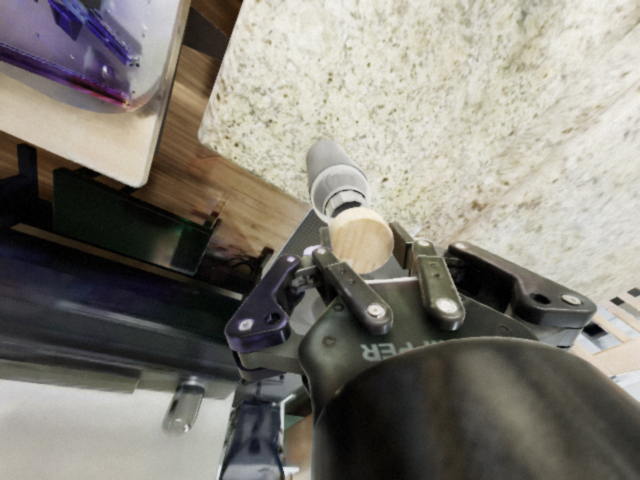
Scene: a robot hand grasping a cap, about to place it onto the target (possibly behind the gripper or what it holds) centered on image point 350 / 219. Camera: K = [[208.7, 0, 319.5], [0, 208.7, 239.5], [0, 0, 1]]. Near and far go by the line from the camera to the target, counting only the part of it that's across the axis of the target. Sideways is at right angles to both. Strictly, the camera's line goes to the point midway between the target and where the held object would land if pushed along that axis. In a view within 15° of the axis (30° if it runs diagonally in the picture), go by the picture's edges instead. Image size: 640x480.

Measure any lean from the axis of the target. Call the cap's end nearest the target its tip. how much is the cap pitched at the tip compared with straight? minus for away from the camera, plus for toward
-9°
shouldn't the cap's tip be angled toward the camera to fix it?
yes
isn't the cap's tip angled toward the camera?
no
